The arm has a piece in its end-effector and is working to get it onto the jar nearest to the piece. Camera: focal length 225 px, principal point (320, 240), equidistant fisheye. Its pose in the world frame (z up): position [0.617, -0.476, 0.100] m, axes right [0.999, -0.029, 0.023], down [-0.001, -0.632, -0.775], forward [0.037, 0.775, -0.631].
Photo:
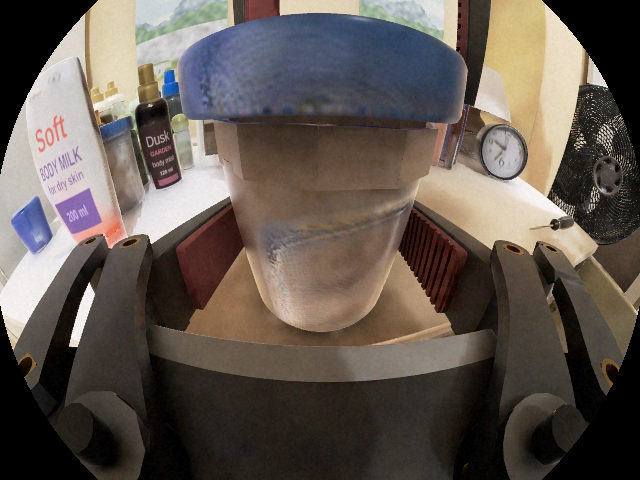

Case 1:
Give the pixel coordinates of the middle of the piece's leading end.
(322, 97)

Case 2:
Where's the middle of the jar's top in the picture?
(326, 107)

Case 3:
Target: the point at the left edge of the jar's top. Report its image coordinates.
(223, 112)

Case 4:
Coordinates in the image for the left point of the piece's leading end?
(202, 108)

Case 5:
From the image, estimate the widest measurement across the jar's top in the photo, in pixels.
222 px

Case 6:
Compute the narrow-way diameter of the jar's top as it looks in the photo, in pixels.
27 px

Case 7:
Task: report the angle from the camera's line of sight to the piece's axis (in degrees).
86 degrees

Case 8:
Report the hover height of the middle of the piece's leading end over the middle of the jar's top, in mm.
4 mm

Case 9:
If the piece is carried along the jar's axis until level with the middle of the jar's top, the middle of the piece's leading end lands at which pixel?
(321, 108)

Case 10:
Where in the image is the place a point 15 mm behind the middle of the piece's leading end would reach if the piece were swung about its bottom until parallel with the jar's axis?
(323, 55)

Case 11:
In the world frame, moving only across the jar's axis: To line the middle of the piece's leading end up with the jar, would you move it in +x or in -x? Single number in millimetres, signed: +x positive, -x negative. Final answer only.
2

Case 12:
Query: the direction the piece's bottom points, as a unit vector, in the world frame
[0.01, 0.02, -1.00]

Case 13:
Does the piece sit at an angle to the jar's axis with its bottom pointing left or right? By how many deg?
Right, 1 degree

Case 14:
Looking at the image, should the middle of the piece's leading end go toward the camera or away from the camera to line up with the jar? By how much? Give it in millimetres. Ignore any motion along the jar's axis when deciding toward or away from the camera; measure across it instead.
Can't tell exactly from this view: somewhere between 7 mm toward and 10 mm away. A closer look or another angle would help.

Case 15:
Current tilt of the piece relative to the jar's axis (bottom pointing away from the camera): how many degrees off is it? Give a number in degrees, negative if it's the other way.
1

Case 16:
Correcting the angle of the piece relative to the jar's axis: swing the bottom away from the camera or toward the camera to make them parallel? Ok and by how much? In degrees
Toward, 1 degree

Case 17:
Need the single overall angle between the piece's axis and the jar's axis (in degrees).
1 degree
